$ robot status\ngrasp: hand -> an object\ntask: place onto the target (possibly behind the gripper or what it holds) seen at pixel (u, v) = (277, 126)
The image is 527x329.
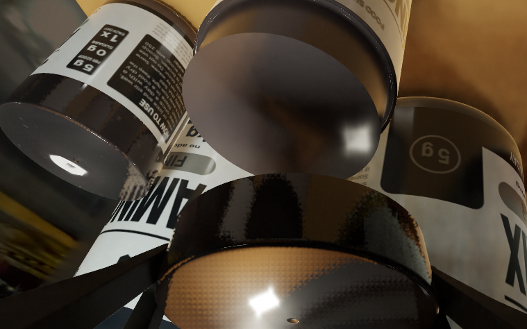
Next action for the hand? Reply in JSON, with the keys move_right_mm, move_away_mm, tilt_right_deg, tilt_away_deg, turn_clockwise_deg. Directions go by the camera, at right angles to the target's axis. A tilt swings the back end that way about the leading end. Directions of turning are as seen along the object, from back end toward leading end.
{"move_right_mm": -23.2, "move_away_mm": -13.8, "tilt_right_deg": -10, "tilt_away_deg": 11, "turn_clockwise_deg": 0}
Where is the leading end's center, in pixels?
[296, 257]
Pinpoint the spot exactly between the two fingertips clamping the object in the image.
[295, 268]
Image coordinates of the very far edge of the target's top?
[266, 179]
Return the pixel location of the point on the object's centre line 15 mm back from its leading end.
[294, 294]
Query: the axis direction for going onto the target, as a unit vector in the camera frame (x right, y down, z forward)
[0.27, -0.82, 0.51]
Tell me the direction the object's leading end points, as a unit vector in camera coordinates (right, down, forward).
[0.07, -0.75, 0.66]
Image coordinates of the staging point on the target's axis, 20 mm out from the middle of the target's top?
[263, 163]
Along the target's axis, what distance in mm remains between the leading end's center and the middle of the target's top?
47.0 mm
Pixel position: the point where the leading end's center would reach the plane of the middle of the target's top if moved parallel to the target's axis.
[322, 162]
